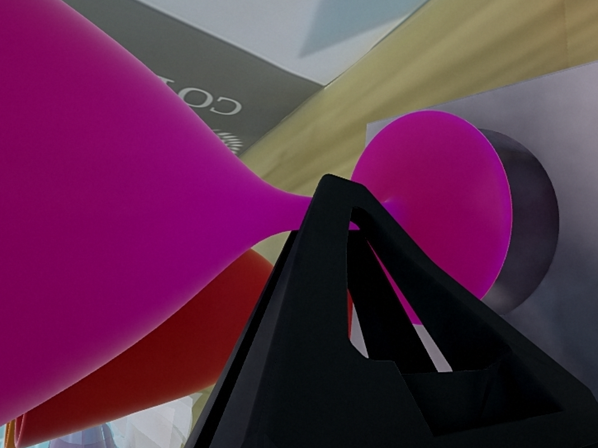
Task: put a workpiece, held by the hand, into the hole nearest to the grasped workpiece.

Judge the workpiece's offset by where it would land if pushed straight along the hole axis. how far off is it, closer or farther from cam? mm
farther, 3 mm
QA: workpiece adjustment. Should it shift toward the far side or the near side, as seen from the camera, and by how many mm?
Near side, 3 mm
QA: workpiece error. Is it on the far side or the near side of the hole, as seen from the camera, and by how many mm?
Far side, 3 mm
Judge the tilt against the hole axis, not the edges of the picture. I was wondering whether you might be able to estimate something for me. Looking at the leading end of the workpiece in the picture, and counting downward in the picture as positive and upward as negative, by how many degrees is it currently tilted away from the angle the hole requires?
-5°
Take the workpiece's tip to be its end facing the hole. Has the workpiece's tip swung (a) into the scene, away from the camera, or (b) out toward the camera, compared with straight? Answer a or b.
b
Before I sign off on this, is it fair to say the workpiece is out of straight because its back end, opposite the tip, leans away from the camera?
Yes
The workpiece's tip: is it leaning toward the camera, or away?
toward
